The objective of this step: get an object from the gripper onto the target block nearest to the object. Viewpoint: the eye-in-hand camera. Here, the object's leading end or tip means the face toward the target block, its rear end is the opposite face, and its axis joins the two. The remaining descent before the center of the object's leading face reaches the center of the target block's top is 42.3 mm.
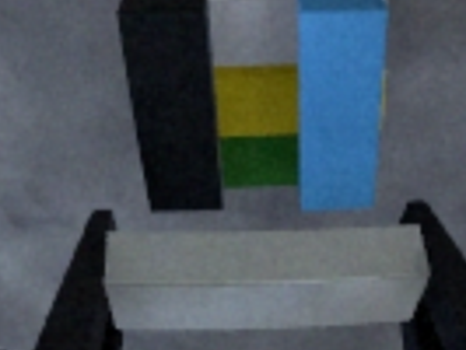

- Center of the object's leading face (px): [263, 255]
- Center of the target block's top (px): [257, 107]
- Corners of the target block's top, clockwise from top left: [213, 76], [298, 73], [298, 136], [219, 139]
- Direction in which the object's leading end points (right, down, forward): [-0.10, -0.67, 0.74]
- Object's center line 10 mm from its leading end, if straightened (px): [265, 301]
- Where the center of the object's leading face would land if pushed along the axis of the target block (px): [258, 106]
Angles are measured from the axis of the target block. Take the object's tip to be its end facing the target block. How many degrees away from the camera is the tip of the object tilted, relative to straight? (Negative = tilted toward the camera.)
-10.1°
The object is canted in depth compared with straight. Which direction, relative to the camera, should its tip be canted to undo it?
Away from the camera
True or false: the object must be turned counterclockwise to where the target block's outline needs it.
True
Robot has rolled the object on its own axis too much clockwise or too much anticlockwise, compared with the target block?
clockwise
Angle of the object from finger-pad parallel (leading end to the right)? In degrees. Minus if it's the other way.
0.5
